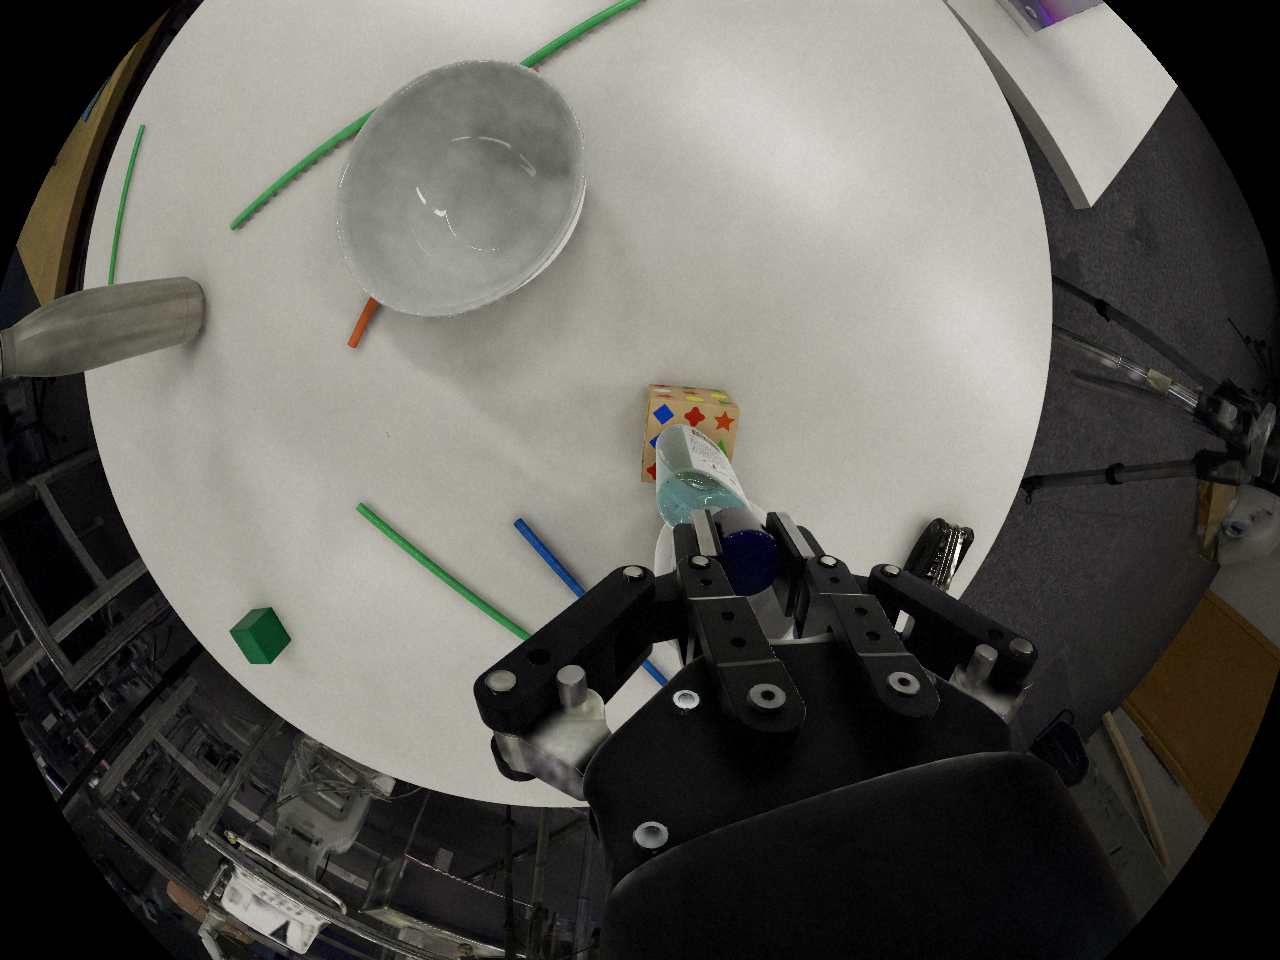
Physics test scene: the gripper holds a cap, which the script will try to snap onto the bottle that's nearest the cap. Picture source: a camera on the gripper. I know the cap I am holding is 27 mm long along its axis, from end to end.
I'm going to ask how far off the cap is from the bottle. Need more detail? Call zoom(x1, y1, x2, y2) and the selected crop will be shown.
zoom(610, 430, 780, 600)
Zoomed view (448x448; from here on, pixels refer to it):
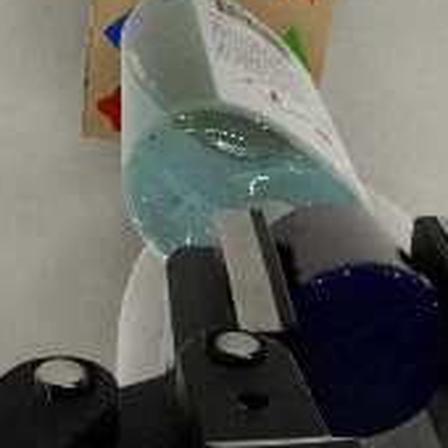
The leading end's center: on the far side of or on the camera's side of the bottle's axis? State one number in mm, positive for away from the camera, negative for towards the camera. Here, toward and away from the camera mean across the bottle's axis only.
-1
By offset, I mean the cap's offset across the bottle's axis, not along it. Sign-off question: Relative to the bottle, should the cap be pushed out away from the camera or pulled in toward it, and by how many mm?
Out away from the camera, 1 mm
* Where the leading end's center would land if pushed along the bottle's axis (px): (304, 224)
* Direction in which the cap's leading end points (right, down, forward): [0.01, -0.24, 0.97]
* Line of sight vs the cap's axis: 24°
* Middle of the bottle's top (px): (263, 243)
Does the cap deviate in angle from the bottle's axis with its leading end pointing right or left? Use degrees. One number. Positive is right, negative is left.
-3
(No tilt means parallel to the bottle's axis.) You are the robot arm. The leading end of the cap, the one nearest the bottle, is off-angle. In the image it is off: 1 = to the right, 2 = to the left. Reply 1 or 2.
2
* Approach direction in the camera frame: [0.02, -0.35, 0.94]
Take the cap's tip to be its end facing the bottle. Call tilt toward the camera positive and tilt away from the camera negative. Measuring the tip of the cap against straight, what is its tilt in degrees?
-6°
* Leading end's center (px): (323, 280)
